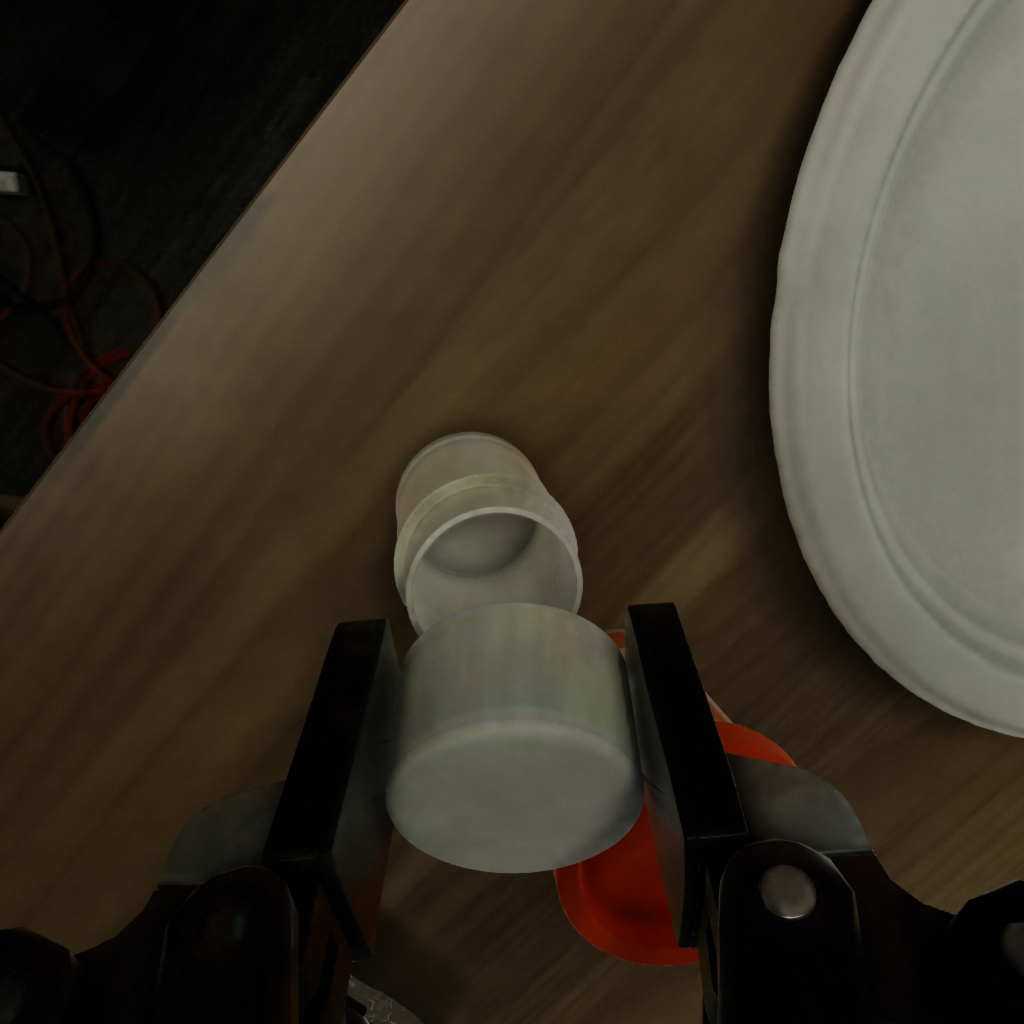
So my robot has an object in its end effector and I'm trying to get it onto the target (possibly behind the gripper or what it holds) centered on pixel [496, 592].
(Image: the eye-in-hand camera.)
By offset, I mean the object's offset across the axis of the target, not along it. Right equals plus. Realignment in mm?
2 mm
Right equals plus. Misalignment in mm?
-2 mm
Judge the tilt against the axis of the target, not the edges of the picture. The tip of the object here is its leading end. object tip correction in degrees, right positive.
-12
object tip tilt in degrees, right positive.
12
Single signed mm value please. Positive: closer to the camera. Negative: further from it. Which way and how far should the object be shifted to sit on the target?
5
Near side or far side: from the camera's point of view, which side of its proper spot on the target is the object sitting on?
Far side
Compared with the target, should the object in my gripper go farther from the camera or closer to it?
It should go closer to the camera.
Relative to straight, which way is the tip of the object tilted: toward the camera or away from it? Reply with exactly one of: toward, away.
toward
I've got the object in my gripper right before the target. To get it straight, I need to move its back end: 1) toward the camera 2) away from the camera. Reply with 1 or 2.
1
